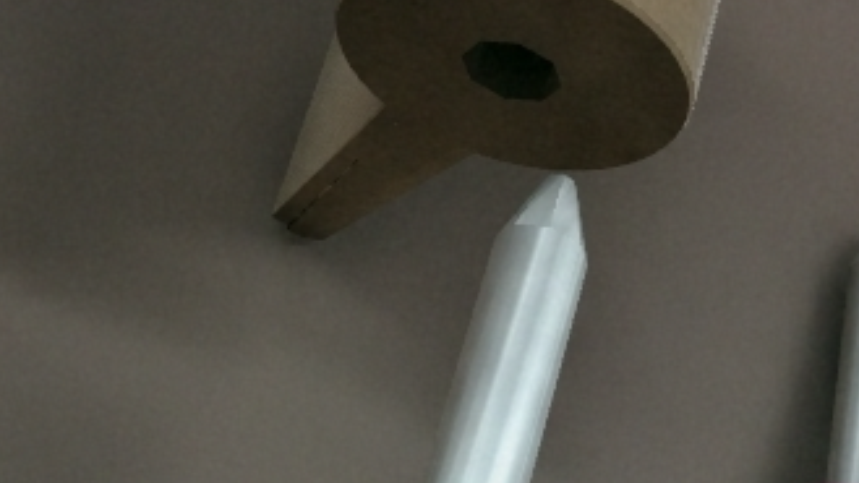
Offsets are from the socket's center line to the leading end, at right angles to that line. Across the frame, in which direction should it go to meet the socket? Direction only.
left
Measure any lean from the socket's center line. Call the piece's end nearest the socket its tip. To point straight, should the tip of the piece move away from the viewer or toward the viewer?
toward
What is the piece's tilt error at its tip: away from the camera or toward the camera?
The tip is off by 5° away from the camera.
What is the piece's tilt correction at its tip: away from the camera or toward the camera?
The tip needs 5° toward the camera.
